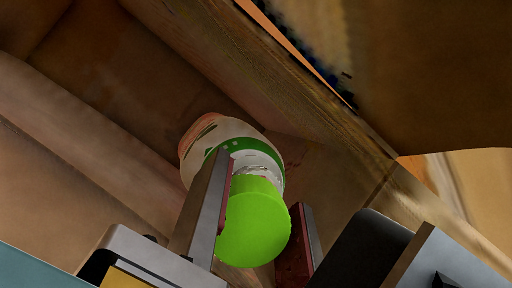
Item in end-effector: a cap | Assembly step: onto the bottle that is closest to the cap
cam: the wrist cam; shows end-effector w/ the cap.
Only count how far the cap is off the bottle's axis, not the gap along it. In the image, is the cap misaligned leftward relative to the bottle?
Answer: Yes
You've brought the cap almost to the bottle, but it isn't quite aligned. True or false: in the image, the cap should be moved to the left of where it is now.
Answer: False
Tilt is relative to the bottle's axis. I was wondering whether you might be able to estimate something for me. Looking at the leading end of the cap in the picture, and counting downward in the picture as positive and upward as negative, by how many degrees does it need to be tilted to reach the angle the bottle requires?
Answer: +8°
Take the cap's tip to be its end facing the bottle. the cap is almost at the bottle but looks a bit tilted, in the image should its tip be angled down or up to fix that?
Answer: its tip should be angled down.
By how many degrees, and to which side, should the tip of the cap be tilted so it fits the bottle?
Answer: 5° to the left
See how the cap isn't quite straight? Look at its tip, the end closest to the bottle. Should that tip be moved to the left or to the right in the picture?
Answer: Left
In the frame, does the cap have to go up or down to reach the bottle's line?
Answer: It has to go down in the frame.
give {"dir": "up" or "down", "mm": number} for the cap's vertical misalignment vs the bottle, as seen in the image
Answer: {"dir": "up", "mm": 1.2}
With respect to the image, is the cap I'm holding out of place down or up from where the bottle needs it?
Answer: up
